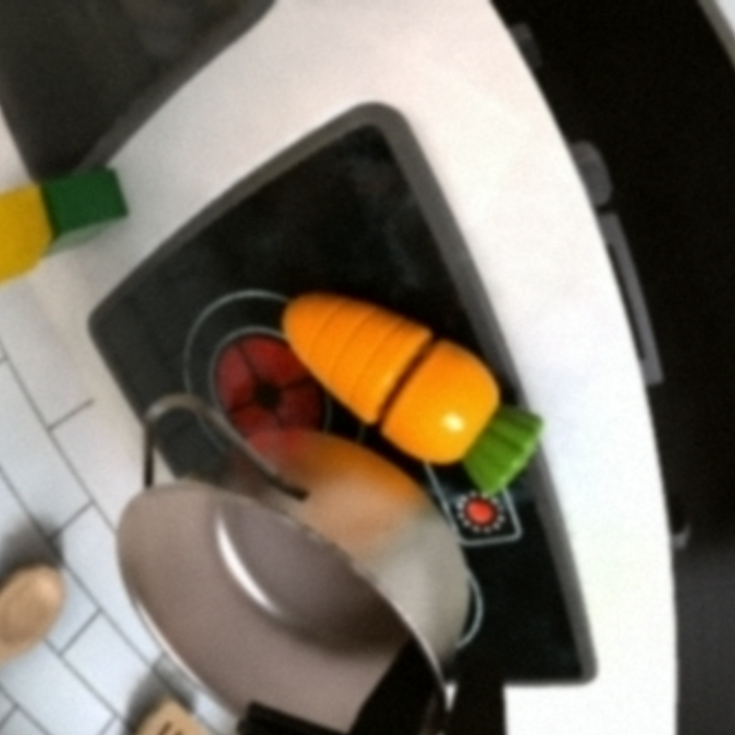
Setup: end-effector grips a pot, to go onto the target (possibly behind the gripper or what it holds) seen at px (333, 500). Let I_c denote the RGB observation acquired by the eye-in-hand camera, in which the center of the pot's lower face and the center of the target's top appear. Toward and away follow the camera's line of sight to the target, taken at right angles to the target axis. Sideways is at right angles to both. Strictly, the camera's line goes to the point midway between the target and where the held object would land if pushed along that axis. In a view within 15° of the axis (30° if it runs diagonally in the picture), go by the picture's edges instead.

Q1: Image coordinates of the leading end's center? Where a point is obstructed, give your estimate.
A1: [333, 555]

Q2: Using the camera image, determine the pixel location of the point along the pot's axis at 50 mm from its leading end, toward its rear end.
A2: [261, 649]

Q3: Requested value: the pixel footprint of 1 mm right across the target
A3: 2.2

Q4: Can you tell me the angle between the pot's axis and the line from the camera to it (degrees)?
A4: 48.2°

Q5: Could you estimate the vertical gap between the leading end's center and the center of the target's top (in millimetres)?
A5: 40.2 mm

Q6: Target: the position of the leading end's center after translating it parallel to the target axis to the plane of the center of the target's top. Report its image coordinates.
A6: [373, 496]

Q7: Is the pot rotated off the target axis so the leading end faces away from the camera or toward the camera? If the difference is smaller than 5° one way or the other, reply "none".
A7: none

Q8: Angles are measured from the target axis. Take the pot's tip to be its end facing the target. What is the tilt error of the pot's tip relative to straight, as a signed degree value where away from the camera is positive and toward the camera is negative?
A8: +2.5°

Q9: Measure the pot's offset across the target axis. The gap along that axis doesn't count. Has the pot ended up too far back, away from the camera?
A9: No

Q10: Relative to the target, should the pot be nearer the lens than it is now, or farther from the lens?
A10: Farther
